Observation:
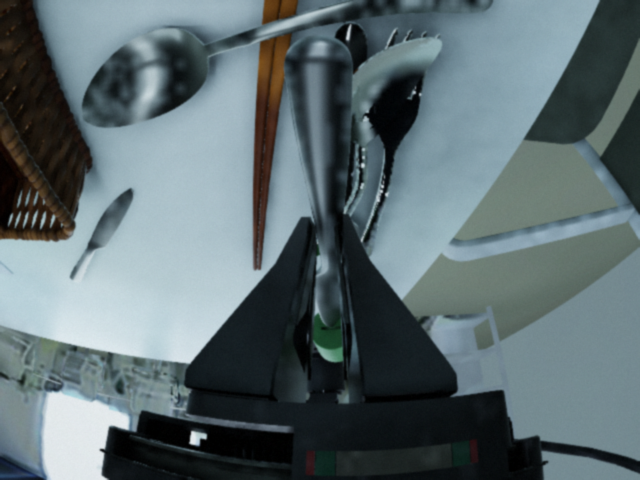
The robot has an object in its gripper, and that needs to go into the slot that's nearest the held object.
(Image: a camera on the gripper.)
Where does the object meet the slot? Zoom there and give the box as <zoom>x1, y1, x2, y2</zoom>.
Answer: <zoom>280, 260, 380, 360</zoom>
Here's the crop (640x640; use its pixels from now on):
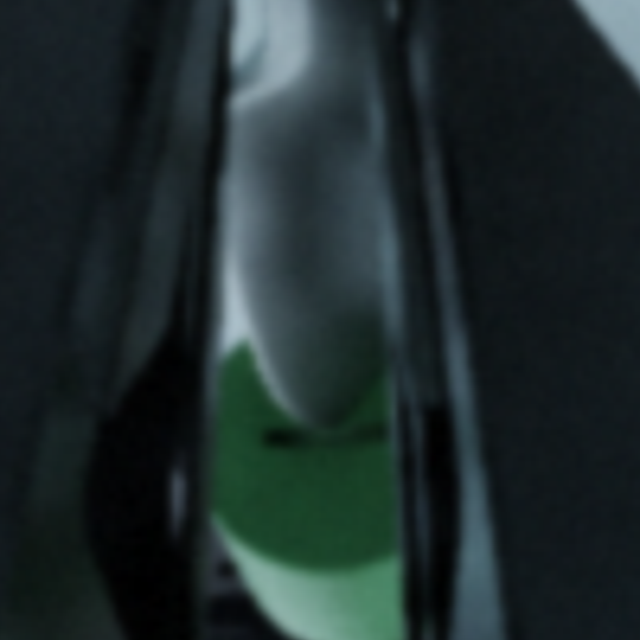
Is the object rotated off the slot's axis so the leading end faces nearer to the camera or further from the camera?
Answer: Further
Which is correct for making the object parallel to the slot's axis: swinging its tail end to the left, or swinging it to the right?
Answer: Left
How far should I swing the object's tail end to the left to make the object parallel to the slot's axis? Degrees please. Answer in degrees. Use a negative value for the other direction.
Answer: 2.9
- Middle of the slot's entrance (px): [331, 436]
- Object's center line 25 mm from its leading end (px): [322, 368]
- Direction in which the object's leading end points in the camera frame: [0.06, 0.53, 0.85]
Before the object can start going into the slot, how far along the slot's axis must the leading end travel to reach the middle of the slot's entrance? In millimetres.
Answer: Hard to tell from this far: roughly 0 to 13 mm. A closer look would help.
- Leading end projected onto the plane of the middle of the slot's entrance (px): [329, 435]
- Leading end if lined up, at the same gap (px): [329, 428]
